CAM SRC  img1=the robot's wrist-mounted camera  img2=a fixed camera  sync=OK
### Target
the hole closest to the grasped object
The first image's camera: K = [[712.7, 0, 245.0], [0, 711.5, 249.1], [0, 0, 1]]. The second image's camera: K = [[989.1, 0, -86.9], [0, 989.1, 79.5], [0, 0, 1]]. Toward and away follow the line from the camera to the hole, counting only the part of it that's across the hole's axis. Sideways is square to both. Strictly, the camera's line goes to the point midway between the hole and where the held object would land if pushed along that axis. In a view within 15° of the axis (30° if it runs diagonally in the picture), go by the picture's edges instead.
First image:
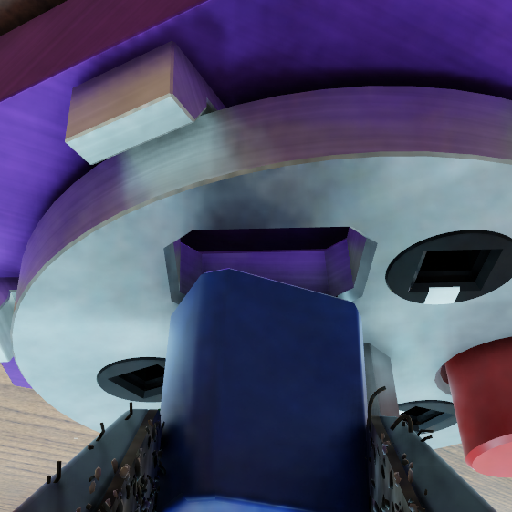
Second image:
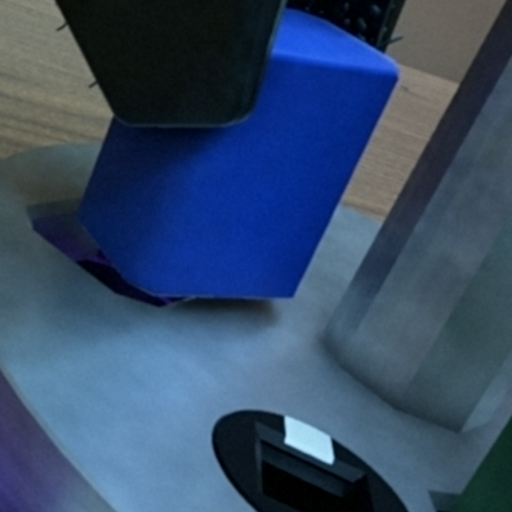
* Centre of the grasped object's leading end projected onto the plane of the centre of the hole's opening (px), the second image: [175, 272]
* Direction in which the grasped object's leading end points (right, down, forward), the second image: [-0.25, 0.90, 0.37]
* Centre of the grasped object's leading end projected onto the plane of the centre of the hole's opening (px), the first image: [264, 296]
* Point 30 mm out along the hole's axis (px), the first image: [282, 478]

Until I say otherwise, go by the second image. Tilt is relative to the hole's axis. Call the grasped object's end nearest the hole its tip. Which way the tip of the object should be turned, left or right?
It should be turned to the left.

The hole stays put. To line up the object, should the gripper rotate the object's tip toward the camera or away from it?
Rotate the tip 3° toward the camera.
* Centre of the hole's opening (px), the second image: [136, 243]

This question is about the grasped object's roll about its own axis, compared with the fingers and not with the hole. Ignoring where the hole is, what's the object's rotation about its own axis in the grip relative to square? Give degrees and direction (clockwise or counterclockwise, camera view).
24° clockwise

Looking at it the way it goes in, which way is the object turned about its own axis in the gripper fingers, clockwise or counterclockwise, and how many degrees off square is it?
24° clockwise
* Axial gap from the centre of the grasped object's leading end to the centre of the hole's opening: 2.5 mm
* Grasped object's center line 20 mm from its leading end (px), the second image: [241, 118]

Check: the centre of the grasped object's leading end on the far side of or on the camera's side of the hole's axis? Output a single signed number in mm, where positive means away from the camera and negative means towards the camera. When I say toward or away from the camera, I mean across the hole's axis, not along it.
-3.1

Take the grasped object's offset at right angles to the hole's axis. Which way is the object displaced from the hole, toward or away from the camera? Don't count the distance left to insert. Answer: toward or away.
toward
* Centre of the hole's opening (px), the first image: [269, 273]
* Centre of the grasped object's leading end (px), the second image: [182, 256]
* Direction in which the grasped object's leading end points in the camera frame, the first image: [0.04, -0.82, 0.58]

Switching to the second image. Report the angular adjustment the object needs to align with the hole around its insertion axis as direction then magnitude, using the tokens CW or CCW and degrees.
CCW 23

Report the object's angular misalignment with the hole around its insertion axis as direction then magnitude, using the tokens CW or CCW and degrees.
CW 23
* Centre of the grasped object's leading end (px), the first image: [265, 311]

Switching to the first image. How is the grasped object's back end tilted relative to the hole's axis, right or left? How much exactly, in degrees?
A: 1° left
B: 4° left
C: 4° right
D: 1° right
B

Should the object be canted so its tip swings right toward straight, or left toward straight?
Left

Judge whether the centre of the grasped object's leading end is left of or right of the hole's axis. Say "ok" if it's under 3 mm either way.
ok

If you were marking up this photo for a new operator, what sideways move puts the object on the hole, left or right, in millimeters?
Right, 0.9 mm

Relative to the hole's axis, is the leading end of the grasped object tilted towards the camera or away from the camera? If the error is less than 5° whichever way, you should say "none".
none
